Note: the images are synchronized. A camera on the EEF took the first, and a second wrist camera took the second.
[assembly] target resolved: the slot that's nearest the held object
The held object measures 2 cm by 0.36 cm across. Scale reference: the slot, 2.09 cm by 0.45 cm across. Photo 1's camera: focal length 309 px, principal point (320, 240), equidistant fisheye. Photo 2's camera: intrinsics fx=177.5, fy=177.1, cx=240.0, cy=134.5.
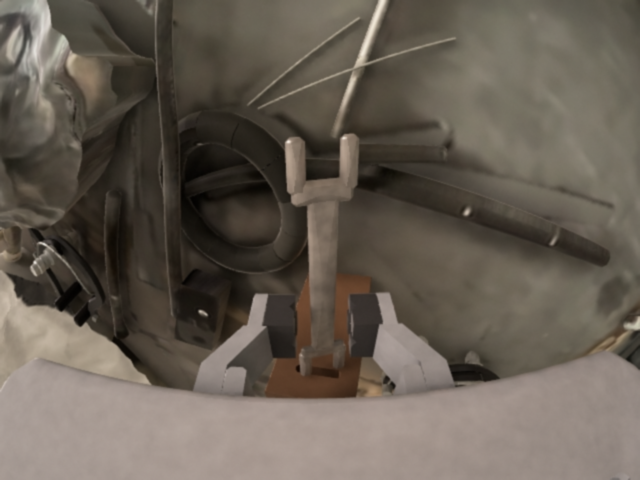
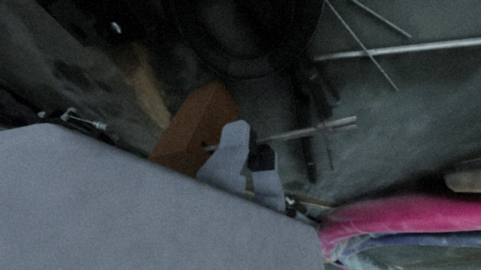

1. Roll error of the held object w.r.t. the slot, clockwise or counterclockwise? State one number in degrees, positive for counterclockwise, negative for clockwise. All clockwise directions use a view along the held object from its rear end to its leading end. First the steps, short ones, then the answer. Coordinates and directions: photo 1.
Across its leading end, its midline runs from (300, 375) to (343, 365)
Matched to the slot, that would run from (301, 366) to (344, 373)
So it's rolled about 27° counterclockwise
Final answer: 27
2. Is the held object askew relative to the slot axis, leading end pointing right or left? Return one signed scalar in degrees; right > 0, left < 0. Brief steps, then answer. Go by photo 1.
Leading end at (322, 370)
50 mm back along its center line: (322, 287)
If it were straight, that would be at (321, 288)
The difference has a component of 1.7 px right
At about 2.94 px/mm, that's 1.7 / 2.94 = 0.6 mm
Its rear end leans asin(0.6 / 50) = 1° that way, so its leading end points left
Final answer: -1
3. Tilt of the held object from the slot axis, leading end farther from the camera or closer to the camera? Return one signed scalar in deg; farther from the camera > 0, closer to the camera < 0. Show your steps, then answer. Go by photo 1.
If it were straight, the held object would be seen about 34° from end-on
It's seen about 34° from end-on
Its rear end leans 34 - 34 = 0°
Final answer: 0
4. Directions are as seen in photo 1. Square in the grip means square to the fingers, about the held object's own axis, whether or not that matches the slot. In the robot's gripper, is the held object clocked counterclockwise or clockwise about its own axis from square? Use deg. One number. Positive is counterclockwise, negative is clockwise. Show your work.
Across its leading end, its midline runs from (300, 375) to (343, 365)
Square in the fingers, that would run from (300, 370) to (344, 369)
So it's rolled about 15° counterclockwise
Final answer: 15
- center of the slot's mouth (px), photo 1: (318, 371)
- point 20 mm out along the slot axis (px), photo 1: (317, 344)
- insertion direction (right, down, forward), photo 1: [0.01, 0.85, 0.53]
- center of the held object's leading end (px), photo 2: (211, 150)
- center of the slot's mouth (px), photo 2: (209, 150)
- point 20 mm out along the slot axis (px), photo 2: (229, 146)
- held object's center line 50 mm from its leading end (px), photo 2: (268, 139)
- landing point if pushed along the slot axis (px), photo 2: (210, 151)
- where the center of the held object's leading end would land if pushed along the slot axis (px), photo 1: (322, 371)
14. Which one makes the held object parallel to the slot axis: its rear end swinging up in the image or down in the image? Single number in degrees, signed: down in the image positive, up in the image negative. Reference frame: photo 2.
0
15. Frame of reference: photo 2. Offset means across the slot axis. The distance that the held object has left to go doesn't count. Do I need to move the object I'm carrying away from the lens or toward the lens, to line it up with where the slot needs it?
I need to move it toward the lens.
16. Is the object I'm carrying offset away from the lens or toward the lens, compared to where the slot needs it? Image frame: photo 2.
It's offset away from the lens.
